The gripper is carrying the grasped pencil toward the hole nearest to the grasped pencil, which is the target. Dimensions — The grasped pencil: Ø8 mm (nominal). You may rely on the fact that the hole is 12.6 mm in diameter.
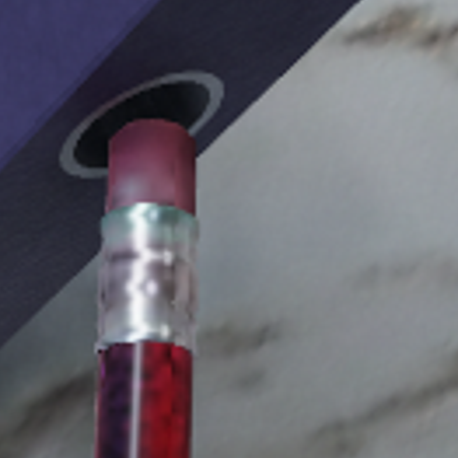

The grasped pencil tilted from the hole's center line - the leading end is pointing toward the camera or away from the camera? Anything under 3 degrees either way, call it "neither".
Away
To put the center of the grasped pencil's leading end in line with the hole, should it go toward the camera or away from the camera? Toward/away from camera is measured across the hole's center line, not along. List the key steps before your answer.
Leading end at (153, 134), hole at (142, 125)
Gap along the axis ≈ 2.1 mm
Pushed straight in, it lands at (143, 114)
Its miss has a component of 10.2 px toward the camera
Scale that way ≈ 4.88 px/mm
Offset = 10.2 / 4.88 = 2.1 mm
So: Away
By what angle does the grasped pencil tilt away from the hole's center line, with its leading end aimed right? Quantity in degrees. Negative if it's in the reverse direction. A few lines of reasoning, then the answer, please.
Leading end at (153, 134)
20 mm back along its center line: (145, 364)
If it were straight, that would be at (262, 341)
The difference has a component of 113.4 px left
At about 12.79 px/mm, that's 113.4 / 12.79 = 8.9 mm
Its tail end leans asin(8.9 / 20) = 26° that way, so its leading end points right
So: 26
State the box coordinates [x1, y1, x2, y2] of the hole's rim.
[73, 80, 210, 169]
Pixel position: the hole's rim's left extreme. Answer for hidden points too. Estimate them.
(75, 161)
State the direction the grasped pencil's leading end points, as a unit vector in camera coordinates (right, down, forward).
[0.03, -0.91, 0.42]
